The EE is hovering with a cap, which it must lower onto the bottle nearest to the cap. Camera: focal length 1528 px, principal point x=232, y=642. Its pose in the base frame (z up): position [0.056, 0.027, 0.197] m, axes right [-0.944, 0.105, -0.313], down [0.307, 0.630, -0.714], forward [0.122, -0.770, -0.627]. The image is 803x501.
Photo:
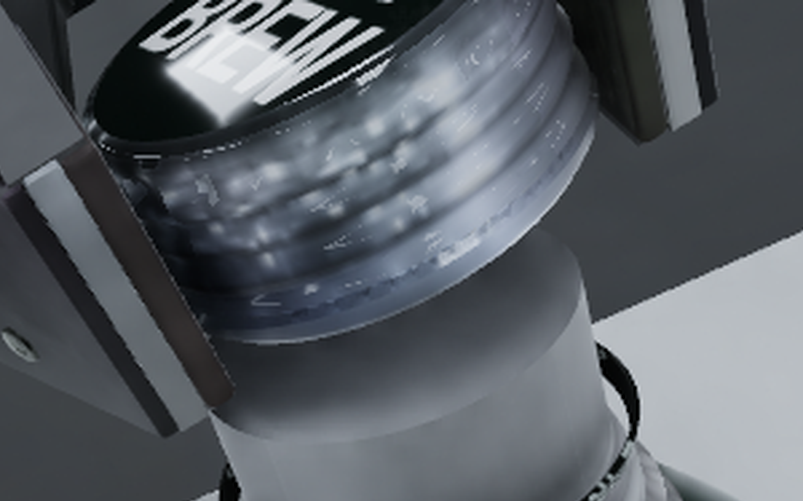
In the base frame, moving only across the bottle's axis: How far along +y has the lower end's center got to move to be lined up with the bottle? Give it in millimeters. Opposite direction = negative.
3
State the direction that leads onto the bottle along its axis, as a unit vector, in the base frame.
[0.00, 0.00, -1.00]
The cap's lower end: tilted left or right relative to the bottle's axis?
Right
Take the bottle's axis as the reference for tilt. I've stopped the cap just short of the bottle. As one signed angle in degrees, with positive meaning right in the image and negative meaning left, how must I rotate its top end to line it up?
8°
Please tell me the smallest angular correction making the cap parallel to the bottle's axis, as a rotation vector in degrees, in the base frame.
[1, -8, 0]
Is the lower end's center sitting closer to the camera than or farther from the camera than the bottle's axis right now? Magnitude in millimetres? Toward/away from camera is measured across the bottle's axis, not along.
3 mm farther
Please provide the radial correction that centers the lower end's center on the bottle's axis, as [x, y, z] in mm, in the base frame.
[2.4, 2.6, 0.0]
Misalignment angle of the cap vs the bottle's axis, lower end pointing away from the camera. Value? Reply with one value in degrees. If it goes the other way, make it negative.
1
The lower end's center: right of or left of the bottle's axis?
Right
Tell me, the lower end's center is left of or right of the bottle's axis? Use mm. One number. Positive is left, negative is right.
-2
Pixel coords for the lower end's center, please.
x=377, y=203
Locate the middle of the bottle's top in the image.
x=383, y=321
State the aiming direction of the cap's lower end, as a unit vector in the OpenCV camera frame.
[0.44, 0.66, 0.61]
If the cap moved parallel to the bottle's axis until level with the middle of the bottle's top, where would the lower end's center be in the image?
x=404, y=298
